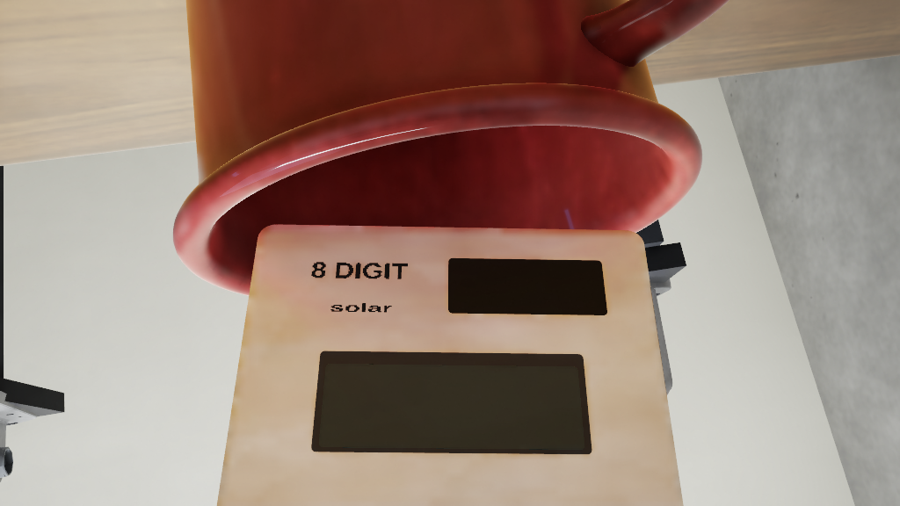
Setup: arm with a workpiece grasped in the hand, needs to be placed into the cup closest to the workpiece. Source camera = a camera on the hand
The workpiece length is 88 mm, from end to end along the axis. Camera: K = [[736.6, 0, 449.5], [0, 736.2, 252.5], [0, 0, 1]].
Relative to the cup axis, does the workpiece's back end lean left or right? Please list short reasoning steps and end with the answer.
Leading end at [455, 233]
30 mm back along its center line: [450, 434]
If it were straight, that would be at [493, 439]
The difference has a component of 39.9 px left
At about 7.58 px/mm, that's 39.9 / 7.58 = 5.3 mm
Its back end leans asin(5.3 / 30) = 10° that way, so its leading end points right
Answer: left
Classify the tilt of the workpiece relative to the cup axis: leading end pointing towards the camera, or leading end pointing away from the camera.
away
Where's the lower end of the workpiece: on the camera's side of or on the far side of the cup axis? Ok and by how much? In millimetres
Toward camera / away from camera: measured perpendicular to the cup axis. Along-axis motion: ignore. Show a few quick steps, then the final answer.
Leading end at [455, 233], cup at [445, 237]
Gap along the axis ≈ 6.7 mm
Pushed straight in, it lands at [447, 191]
Its miss has a component of 43.9 px towards the camera
Scale that way ≈ 1.97 px/mm
Offset = 43.9 / 1.97 = 22.3 mm
Answer: camera's side, 22.3 mm
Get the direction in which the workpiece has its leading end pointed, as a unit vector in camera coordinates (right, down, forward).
[0.03, -0.87, 0.50]
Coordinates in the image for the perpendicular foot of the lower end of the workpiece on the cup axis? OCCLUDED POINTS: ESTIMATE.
[451, 272]
